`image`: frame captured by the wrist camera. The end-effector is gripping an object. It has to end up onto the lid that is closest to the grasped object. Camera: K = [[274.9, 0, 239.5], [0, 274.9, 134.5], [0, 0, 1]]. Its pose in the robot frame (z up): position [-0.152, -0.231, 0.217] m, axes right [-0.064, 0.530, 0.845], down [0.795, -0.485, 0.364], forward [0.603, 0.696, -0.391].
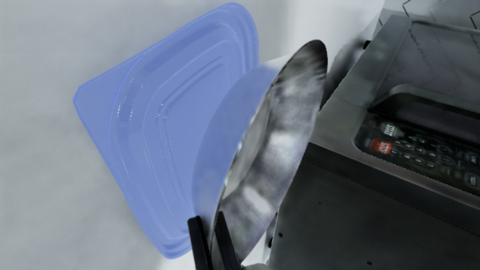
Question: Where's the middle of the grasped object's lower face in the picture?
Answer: (238, 142)
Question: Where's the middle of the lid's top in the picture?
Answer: (211, 149)
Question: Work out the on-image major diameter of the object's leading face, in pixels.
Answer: 159 px
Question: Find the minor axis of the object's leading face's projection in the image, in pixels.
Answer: 61 px
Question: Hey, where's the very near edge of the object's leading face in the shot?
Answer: (204, 123)
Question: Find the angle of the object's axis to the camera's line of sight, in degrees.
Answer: 68°
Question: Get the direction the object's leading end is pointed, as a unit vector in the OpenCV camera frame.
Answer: [-0.85, -0.36, 0.38]
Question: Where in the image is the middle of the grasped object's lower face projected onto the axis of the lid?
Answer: (231, 158)
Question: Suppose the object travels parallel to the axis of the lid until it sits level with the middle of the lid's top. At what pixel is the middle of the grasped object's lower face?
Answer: (218, 133)
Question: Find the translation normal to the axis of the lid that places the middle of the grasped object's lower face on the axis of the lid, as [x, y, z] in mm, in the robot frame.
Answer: [7.9, -7.4, 0.0]
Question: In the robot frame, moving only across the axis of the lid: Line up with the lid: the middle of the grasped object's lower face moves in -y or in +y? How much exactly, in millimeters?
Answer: -y, 7 mm
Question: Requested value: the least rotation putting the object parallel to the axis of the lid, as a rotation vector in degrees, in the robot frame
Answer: [1, 0, 0]
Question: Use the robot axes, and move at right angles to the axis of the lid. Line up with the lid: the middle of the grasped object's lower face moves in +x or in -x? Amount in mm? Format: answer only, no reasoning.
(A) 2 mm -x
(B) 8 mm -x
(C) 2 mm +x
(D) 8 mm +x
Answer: D
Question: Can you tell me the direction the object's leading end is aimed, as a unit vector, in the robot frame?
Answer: [-0.01, -0.01, -1.00]
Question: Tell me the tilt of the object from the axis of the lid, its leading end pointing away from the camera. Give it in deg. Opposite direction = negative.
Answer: -1
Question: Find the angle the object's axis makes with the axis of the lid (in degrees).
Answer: 1°
